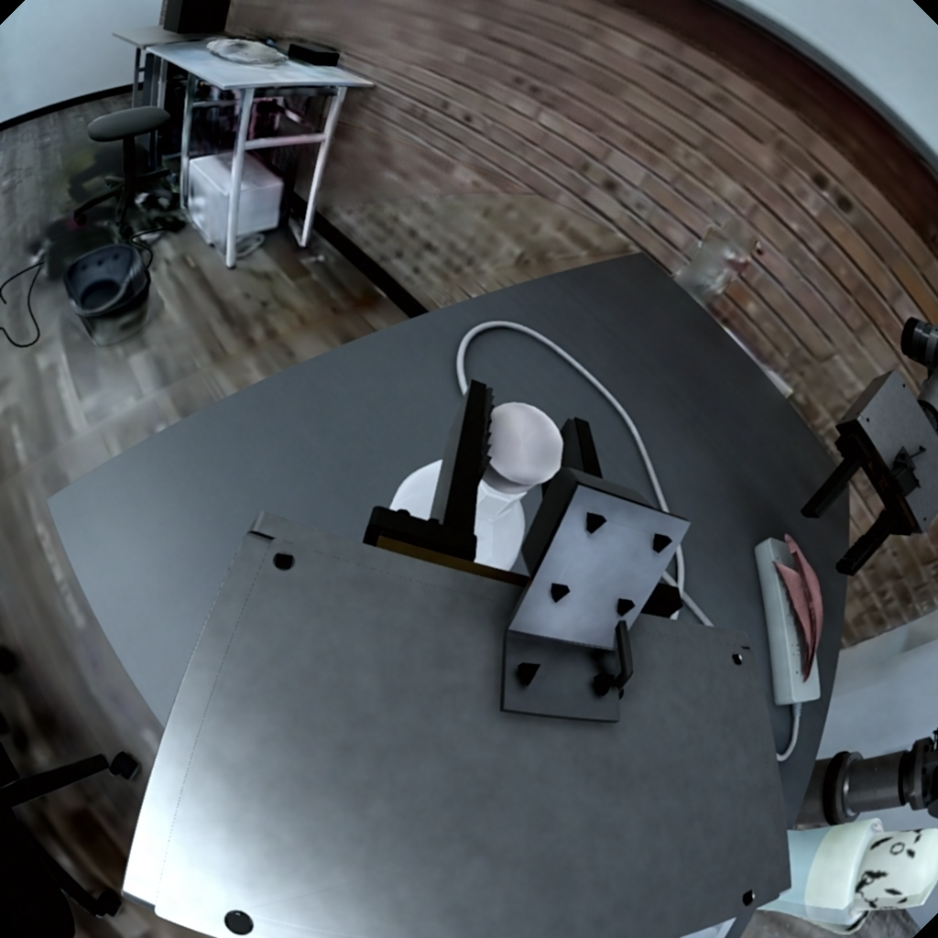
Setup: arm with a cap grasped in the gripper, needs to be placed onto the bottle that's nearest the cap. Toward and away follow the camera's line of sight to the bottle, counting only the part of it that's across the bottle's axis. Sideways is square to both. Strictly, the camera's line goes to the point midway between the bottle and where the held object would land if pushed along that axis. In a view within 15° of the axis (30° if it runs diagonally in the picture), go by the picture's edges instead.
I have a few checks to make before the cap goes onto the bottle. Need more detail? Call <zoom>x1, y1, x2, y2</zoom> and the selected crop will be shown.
<zoom>430, 410, 560, 540</zoom>
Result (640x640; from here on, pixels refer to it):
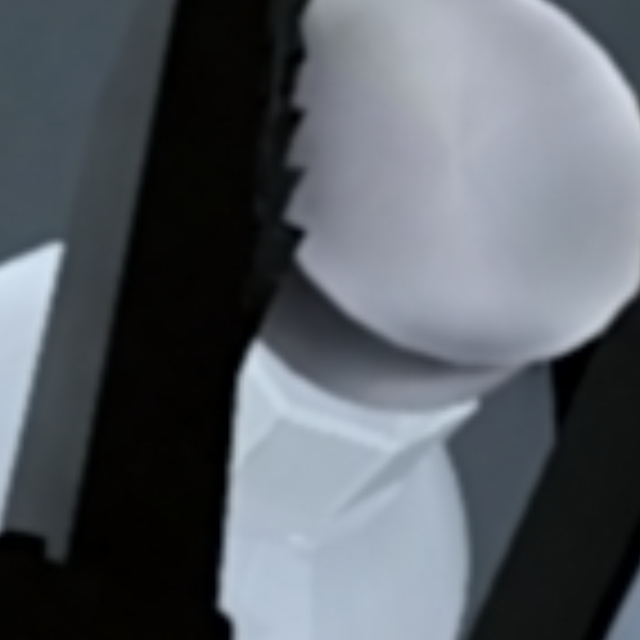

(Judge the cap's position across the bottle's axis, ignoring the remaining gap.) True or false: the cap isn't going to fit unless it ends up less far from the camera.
True

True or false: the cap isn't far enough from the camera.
False

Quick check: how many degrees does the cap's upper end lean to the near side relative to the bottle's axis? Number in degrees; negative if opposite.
11

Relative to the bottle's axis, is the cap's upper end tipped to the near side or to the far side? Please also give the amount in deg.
11° to the near side
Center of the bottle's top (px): (352, 312)
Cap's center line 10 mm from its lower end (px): (432, 188)
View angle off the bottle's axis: 40°
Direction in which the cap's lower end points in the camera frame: [-0.28, 0.36, 0.89]
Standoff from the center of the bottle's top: 4.8 mm
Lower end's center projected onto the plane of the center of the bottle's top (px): (363, 264)
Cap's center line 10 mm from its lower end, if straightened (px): (440, 171)
